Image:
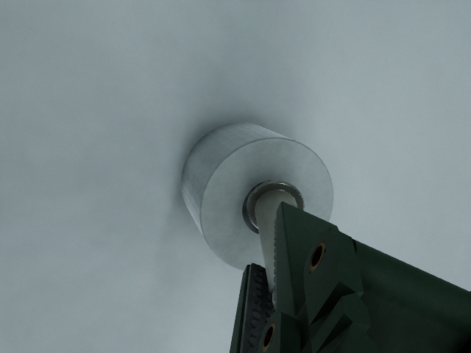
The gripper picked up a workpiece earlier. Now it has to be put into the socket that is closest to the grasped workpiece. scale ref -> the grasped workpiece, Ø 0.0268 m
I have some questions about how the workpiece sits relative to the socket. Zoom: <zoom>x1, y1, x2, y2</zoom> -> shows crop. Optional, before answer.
<zoom>230, 130, 360, 260</zoom>
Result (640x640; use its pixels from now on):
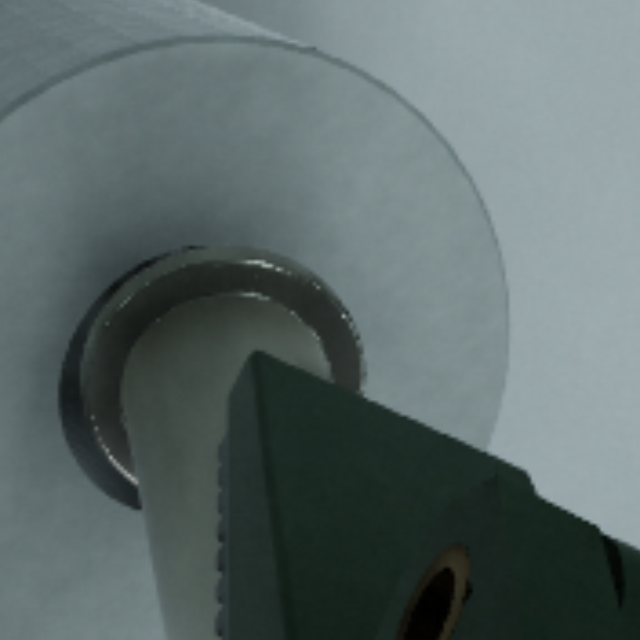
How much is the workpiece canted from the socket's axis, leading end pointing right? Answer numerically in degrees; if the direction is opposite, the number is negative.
14
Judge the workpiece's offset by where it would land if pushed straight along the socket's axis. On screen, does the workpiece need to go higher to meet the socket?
No
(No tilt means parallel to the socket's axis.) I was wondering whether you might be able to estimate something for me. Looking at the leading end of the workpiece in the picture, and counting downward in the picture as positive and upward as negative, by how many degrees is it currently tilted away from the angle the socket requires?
-8°
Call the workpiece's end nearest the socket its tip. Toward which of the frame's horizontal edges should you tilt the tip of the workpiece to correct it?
Toward the bottom edge
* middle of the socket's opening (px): (196, 383)
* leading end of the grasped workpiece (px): (220, 371)
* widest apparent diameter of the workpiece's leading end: 282 px
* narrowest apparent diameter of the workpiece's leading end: 247 px
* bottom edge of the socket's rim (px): (192, 516)
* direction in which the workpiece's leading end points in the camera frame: [-0.04, -0.39, 0.92]
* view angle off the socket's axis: 29 deg
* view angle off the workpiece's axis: 28 deg
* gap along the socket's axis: 11.1 mm
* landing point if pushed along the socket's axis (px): (179, 336)
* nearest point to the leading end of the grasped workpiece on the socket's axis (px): (237, 420)
